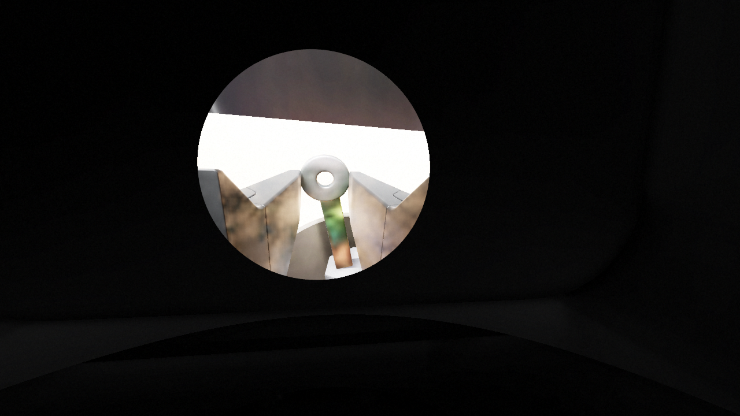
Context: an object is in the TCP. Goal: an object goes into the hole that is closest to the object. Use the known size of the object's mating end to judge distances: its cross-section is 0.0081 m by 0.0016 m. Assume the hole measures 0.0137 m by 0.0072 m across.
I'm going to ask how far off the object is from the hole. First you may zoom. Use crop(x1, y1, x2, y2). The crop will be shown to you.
crop(290, 210, 390, 310)
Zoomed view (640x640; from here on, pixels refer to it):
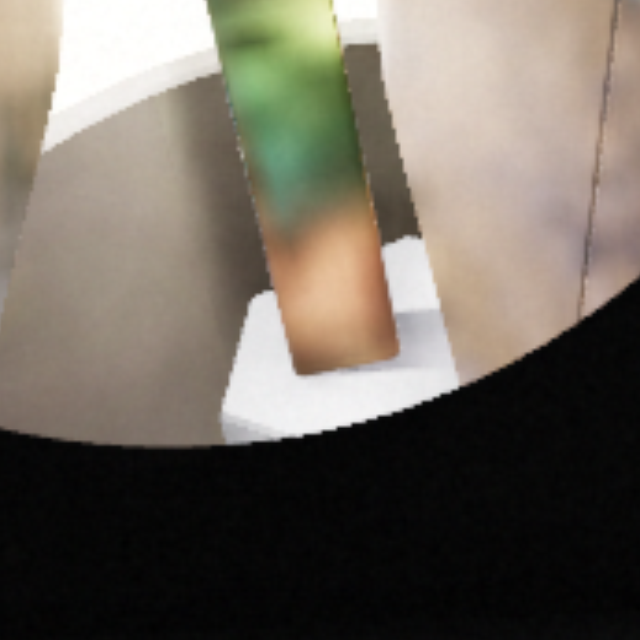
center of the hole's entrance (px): (393, 340)
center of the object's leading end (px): (348, 366)
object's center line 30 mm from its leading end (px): (271, 20)
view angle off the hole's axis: 54°
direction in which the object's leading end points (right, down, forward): [0.13, 0.86, 0.49]
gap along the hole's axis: 0.5 mm
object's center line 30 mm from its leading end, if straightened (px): (277, 8)
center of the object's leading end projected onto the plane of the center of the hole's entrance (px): (349, 371)
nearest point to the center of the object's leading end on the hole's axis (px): (392, 335)
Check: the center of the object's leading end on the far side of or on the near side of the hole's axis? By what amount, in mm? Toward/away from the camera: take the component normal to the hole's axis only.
near side, 2.7 mm
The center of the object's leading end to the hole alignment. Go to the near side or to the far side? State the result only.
far side
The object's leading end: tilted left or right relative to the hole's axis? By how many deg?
right, 1°
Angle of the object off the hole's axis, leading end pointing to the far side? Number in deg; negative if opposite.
+3
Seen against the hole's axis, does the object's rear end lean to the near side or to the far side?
near side
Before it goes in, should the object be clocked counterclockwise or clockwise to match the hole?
clockwise
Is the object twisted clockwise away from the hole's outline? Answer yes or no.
No
